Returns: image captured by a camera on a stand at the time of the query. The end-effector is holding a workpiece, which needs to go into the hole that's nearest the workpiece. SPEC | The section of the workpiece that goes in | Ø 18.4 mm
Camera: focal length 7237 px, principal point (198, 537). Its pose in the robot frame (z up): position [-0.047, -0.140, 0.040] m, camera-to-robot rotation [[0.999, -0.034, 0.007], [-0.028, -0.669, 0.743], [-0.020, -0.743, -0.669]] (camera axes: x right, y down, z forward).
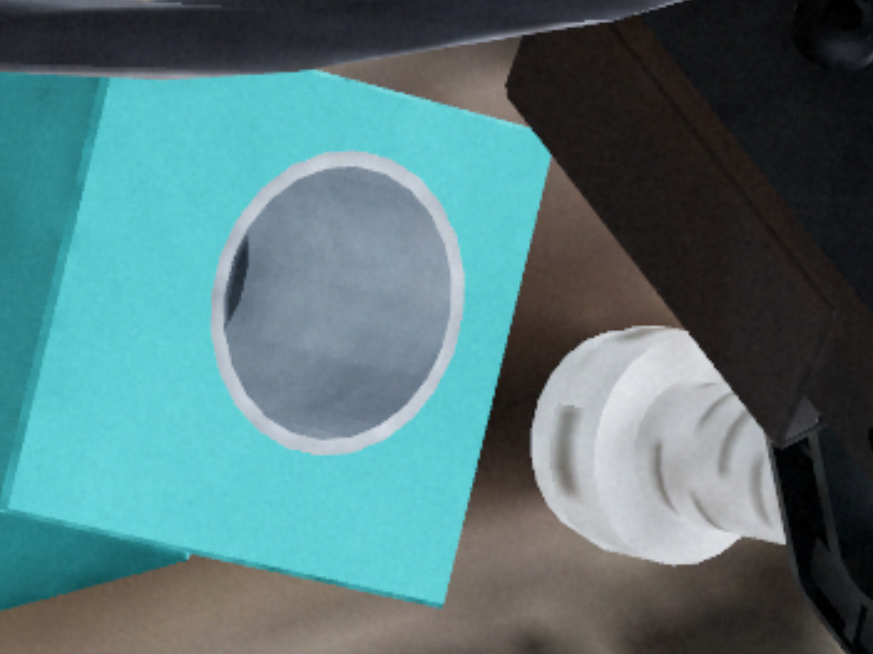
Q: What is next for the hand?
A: Shift the workpiece 5 mm toward the top of the picture and 6 mm nearer to the camera. Then slide it straight in.

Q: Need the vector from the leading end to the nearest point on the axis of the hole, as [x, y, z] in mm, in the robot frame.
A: [-3.2, 1.8, 7.0]

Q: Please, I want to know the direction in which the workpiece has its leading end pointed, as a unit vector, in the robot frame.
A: [-0.54, 0.71, -0.44]

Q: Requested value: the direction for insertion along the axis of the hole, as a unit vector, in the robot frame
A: [-0.54, 0.73, -0.43]

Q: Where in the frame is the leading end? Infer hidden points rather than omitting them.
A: (612, 434)

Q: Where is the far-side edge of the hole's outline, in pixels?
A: (447, 328)

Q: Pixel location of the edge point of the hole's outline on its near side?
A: (227, 277)

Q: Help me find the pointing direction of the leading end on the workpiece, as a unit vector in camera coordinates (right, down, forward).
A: [-0.55, -0.13, 0.82]

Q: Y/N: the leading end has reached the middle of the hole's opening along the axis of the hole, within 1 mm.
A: No

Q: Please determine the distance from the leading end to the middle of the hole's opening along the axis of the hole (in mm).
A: 33 mm

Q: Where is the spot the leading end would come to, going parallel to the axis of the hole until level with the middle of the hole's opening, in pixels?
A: (378, 379)

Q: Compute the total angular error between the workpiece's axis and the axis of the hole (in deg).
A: 1°
